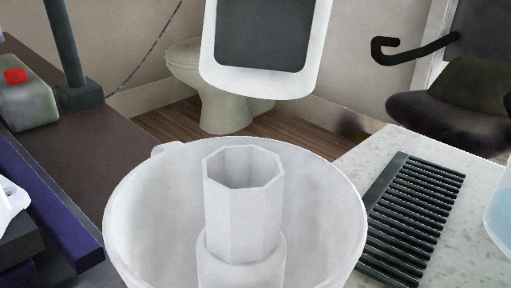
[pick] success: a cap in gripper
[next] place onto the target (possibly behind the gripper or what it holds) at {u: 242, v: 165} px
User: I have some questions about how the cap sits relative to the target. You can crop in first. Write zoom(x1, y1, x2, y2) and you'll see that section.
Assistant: zoom(130, 20, 330, 220)
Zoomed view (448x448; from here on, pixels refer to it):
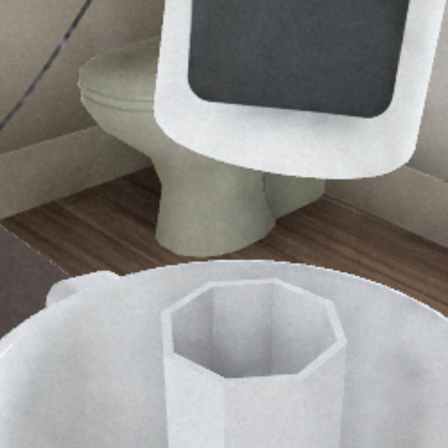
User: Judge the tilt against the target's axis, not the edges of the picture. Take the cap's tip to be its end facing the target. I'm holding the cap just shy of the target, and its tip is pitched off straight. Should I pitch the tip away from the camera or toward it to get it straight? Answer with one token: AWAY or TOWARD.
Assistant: AWAY
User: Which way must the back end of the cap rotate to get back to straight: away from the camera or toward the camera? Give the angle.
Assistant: Toward the camera, 8°
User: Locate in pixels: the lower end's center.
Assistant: [282, 140]
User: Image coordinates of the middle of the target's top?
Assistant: [251, 326]
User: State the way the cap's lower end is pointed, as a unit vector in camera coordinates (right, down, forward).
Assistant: [-0.15, 0.90, 0.40]
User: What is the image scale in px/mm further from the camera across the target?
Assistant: 3.8
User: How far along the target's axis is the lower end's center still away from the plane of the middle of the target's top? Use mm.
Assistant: 30 mm
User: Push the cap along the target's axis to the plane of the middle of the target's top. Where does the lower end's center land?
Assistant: [277, 328]
